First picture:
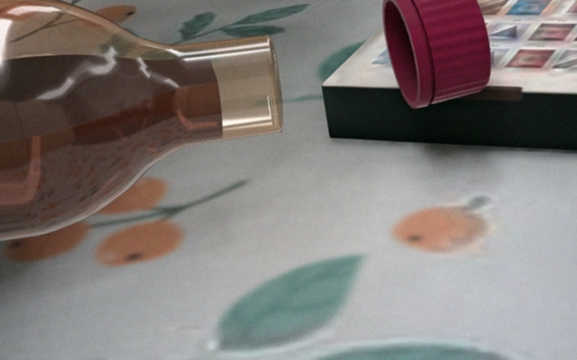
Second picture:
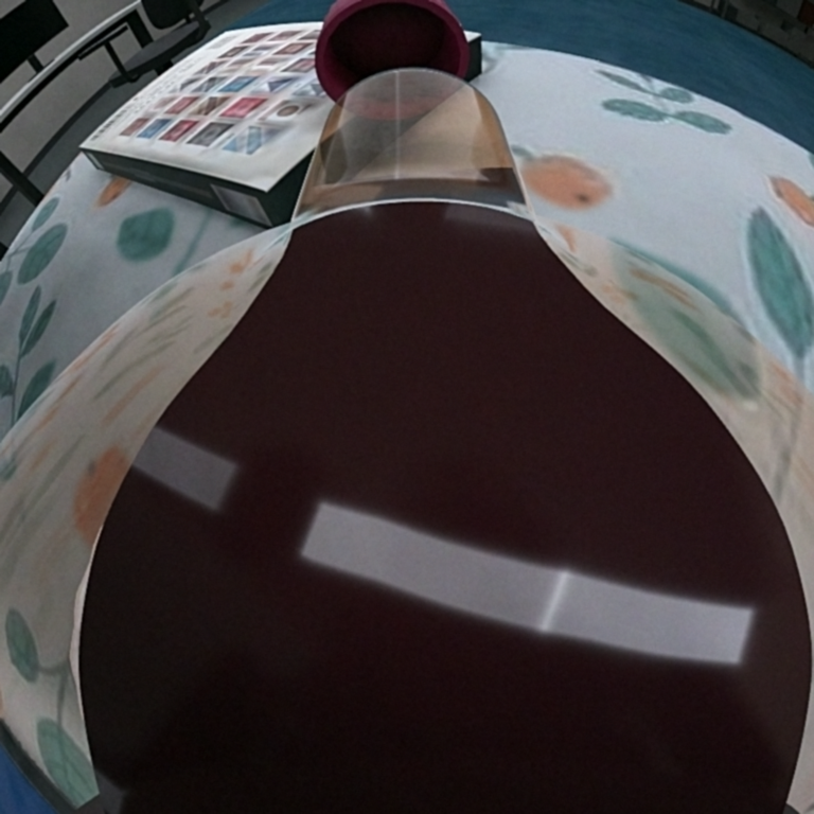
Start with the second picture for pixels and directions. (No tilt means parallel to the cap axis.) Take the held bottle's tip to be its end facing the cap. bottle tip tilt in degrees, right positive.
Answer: 4

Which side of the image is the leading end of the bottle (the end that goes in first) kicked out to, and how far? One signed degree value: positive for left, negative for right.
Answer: -4°

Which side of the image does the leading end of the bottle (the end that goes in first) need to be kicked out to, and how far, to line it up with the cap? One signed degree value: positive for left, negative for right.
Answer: 4°

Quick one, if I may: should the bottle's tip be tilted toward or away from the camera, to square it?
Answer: Toward

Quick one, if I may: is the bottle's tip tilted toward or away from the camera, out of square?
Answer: Away

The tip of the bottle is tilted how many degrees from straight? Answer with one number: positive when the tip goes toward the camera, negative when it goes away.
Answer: -6°
